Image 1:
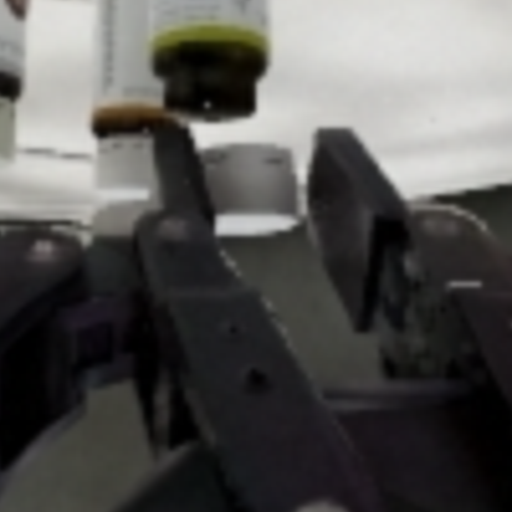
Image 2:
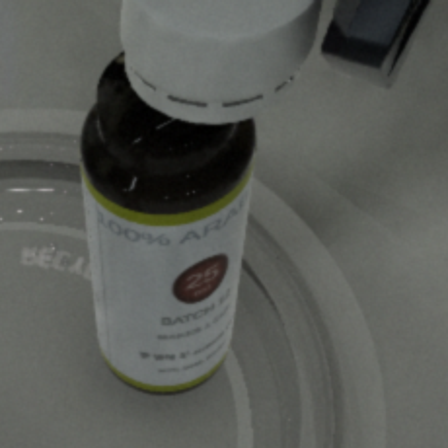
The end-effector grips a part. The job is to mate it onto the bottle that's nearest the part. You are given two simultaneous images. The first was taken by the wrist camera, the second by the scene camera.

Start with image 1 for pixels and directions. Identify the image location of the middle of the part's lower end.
[239, 157]
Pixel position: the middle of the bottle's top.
[209, 111]
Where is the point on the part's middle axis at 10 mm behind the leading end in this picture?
[242, 207]
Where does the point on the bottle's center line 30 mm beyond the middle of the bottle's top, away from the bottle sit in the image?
[208, 263]
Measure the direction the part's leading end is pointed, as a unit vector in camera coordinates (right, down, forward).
[0.01, -0.95, 0.31]
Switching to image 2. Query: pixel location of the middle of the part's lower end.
[211, 59]
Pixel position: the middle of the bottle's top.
[167, 89]
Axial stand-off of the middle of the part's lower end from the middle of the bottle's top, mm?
9 mm
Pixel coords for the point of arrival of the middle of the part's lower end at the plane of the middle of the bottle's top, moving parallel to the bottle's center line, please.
[208, 109]
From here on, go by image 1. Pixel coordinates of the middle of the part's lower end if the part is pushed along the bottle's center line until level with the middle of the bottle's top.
[239, 113]
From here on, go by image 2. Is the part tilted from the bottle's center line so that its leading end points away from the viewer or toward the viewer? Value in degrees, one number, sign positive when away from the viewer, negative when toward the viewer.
-2
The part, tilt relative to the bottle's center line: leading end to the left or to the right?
Left
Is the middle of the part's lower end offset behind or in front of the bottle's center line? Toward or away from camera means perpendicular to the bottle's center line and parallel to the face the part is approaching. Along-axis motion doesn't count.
In front
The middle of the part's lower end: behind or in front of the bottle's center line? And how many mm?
In front, 3 mm
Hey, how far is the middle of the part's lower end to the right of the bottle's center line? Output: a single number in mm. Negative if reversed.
5
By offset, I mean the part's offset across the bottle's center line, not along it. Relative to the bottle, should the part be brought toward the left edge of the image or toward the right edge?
It should be brought toward the left edge.
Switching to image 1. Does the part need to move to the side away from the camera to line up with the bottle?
No
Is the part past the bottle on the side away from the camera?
Yes
